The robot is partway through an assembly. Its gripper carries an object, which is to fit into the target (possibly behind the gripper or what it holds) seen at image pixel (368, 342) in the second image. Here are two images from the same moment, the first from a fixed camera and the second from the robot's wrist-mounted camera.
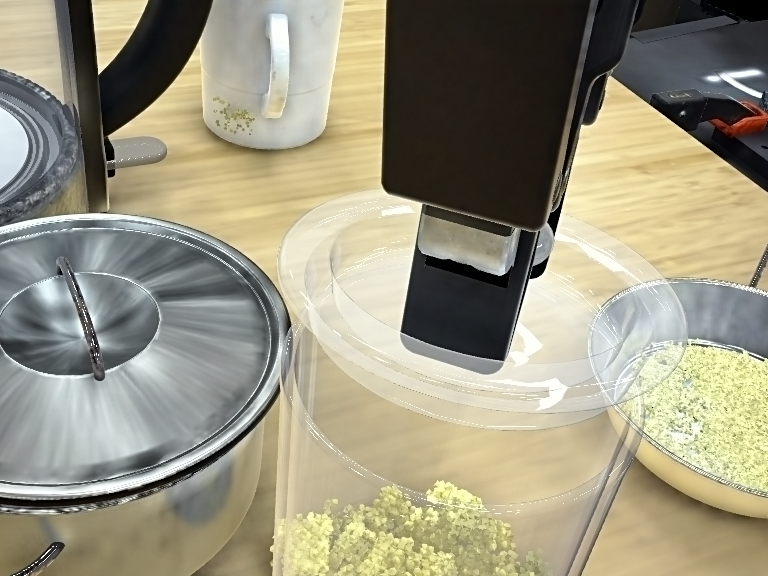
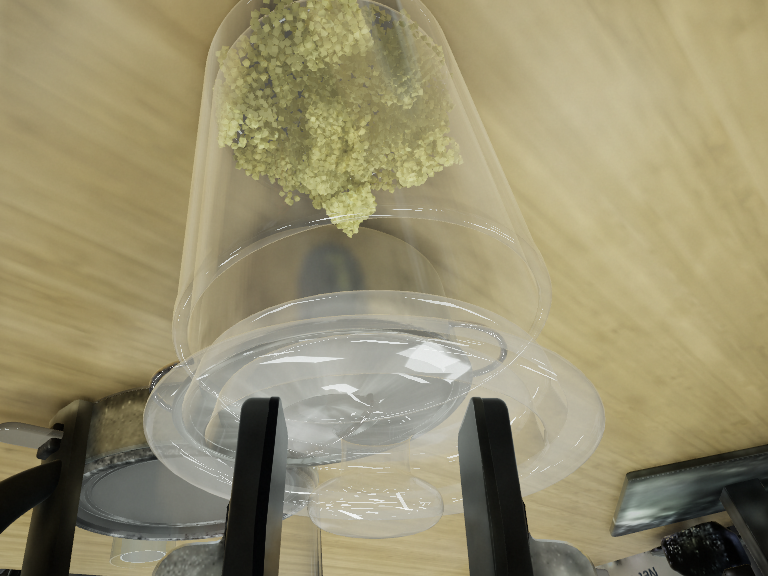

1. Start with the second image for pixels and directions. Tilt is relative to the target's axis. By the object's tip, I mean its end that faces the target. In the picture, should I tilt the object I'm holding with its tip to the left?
Yes
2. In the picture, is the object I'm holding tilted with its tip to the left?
No
